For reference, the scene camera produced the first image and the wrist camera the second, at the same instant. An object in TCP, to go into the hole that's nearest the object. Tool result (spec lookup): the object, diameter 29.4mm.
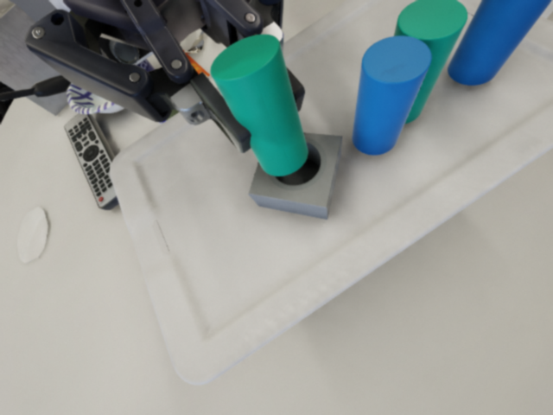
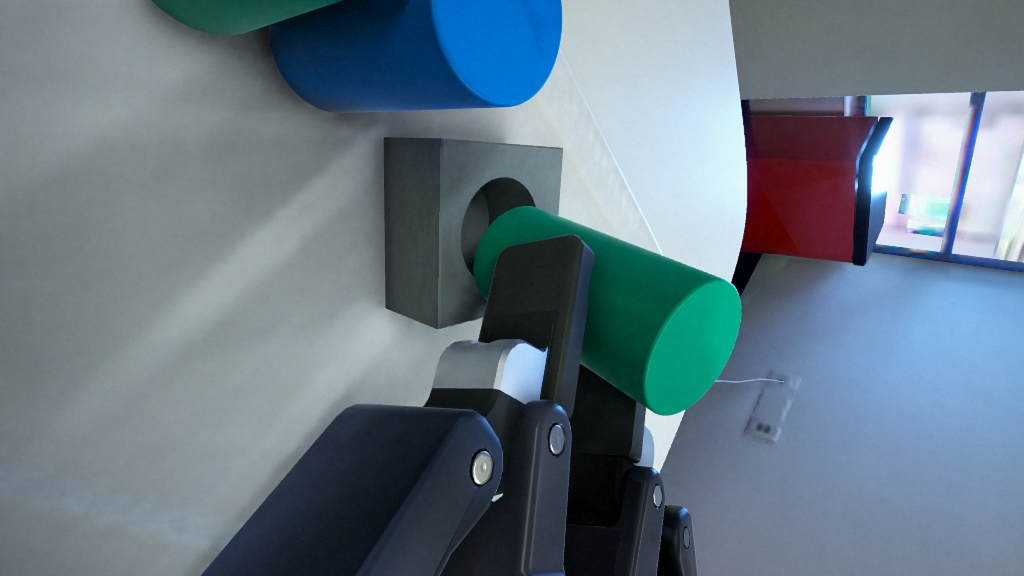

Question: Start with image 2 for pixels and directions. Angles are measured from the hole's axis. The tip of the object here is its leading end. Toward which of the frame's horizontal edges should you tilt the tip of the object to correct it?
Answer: Toward the bottom edge

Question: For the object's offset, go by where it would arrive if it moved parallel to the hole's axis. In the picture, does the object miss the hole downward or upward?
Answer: It misses downward in the picture.

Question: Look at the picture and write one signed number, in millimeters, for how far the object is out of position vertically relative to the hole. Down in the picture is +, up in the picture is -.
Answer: +5.9 mm

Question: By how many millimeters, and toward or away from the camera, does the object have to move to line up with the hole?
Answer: 1.8 mm toward the camera.

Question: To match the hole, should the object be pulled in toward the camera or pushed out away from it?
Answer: Pulled in

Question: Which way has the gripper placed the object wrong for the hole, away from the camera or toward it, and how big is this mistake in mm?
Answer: Away from the camera, 1.8 mm.

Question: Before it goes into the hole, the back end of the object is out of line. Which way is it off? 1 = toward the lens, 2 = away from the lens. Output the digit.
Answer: 1

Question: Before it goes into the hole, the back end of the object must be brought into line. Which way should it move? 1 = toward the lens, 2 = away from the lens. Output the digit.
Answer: 2

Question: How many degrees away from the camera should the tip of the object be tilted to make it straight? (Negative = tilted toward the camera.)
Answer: -8°
